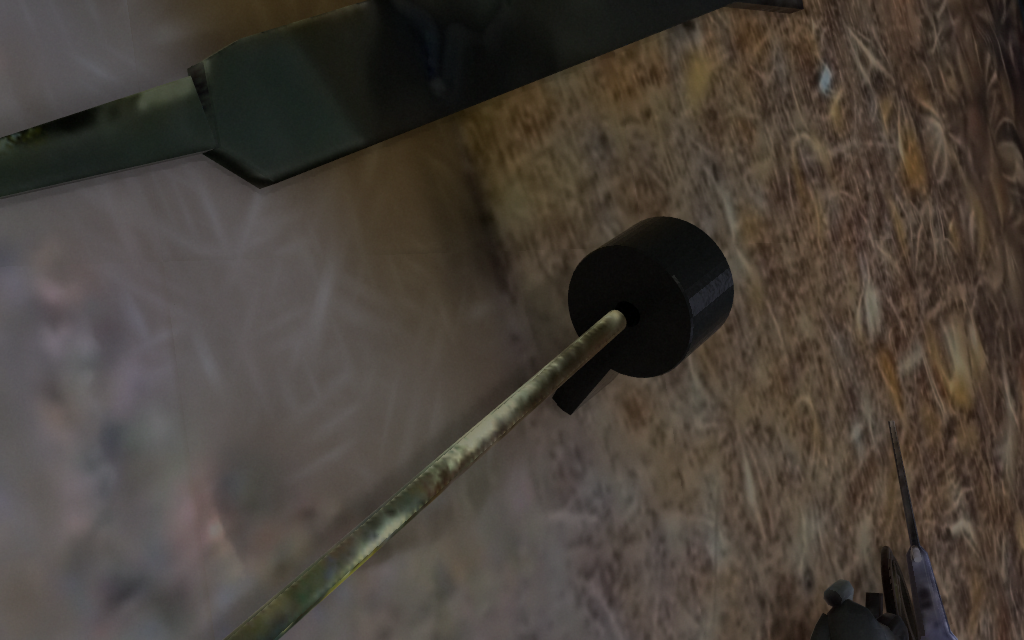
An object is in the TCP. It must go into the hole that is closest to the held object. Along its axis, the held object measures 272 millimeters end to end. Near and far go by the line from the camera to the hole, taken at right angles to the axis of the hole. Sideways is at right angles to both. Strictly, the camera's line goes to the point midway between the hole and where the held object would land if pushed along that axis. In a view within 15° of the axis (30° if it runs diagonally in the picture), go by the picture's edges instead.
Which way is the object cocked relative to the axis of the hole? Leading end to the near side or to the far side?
Near side

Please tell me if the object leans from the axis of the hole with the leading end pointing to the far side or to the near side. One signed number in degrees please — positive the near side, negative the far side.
4

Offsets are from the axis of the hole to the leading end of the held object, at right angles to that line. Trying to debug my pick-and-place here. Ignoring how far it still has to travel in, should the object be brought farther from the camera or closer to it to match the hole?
Closer

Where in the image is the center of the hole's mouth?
(627, 313)

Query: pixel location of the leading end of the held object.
(617, 320)

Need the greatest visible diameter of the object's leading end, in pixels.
23 px

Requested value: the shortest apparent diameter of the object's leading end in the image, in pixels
17 px

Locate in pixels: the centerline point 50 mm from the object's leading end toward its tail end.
(463, 437)

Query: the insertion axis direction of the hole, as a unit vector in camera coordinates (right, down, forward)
[0.57, -0.37, 0.74]

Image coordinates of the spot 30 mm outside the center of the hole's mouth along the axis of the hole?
(547, 374)

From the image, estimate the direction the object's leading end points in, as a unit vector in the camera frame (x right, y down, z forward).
[0.60, -0.40, 0.69]

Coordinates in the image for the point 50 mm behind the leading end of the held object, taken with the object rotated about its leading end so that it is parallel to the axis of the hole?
(472, 429)

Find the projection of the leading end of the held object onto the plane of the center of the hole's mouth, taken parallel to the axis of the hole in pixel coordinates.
(621, 316)
